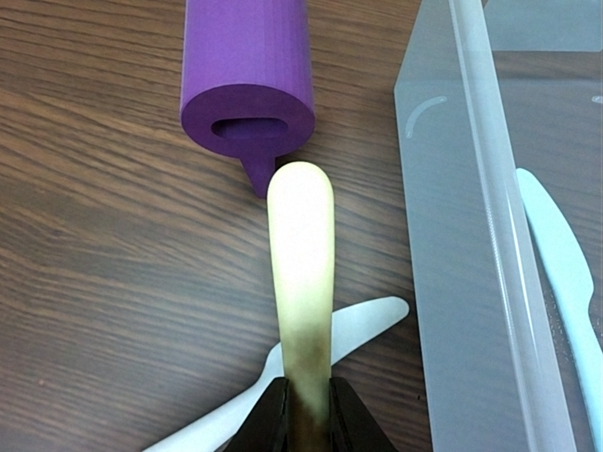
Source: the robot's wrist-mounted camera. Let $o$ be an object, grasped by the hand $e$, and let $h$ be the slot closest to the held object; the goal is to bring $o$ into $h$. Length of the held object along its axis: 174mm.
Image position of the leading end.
[298, 163]
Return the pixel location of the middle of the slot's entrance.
[249, 128]
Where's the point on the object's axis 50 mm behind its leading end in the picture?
[305, 309]
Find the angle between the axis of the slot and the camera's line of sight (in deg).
57°
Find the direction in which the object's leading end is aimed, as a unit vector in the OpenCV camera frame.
[-0.05, -0.96, 0.29]
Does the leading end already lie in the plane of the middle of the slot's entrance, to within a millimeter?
no
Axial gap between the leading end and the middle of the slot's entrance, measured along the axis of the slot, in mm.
12.0 mm
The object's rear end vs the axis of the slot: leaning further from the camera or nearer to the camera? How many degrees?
nearer, 1°
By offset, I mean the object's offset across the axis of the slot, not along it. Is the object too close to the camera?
No.
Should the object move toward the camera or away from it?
toward
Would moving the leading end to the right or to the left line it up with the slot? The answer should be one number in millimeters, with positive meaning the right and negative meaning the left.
-16.6
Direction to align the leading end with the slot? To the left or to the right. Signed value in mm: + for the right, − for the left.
-16.6
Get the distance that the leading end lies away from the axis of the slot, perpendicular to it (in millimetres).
17.0 mm
